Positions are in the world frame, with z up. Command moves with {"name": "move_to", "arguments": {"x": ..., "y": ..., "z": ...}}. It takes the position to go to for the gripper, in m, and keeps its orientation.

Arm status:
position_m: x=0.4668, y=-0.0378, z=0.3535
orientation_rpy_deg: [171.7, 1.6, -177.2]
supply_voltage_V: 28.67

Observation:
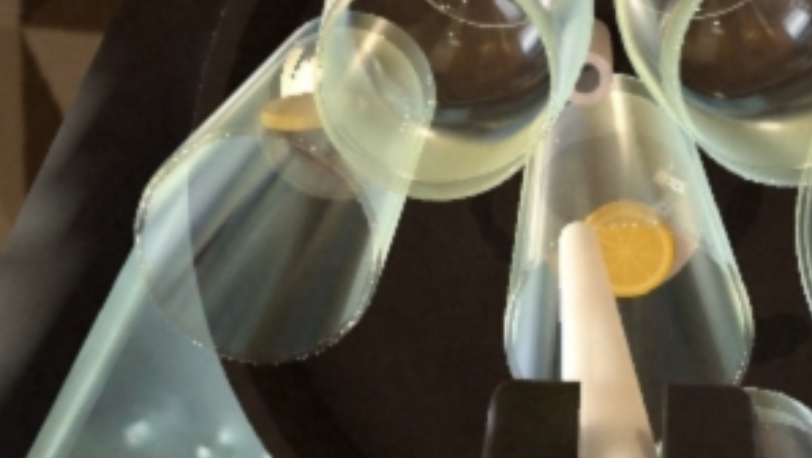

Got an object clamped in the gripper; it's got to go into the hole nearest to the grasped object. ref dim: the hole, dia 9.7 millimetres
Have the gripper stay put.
{"name": "move_to", "arguments": {"x": 0.4668, "y": -0.0378, "z": 0.3535}}
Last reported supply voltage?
28.67 V
